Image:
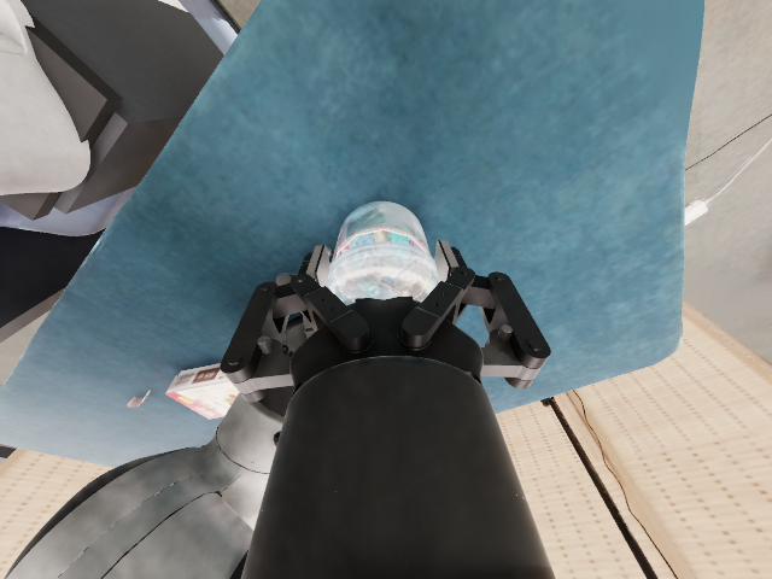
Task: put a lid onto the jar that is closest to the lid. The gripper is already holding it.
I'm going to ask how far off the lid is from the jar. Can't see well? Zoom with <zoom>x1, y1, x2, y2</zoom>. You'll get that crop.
<zoom>290, 140, 490, 340</zoom>
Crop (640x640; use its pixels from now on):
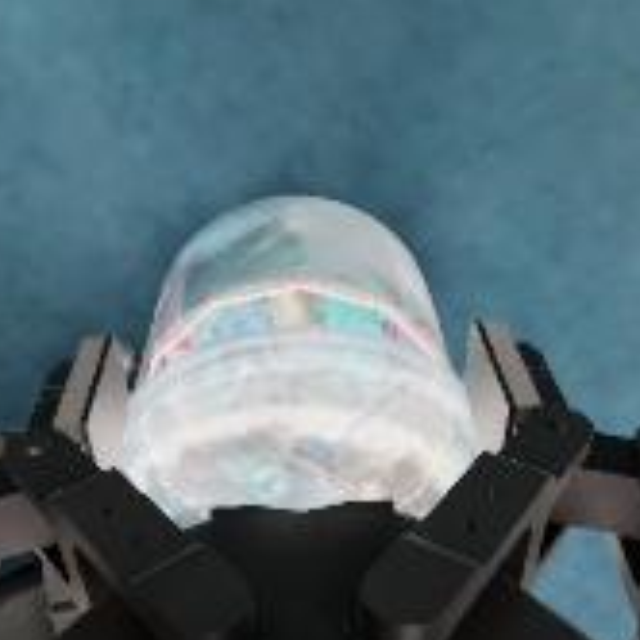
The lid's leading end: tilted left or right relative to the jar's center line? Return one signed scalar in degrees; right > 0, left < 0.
-1
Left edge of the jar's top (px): [139, 433]
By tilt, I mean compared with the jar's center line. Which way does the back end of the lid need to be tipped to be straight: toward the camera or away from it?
The back end needs to be tipped toward the camera.
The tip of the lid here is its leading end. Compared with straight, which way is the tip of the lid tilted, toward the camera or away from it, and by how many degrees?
Toward the camera, 12°
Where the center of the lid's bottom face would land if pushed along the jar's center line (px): [298, 420]
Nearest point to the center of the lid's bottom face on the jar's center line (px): [297, 480]
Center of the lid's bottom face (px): [300, 470]
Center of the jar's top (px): [296, 430]
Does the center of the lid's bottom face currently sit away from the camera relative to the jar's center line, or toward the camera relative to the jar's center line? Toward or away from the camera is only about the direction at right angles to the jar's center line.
Toward
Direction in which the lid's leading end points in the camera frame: [-0.05, -0.77, 0.63]
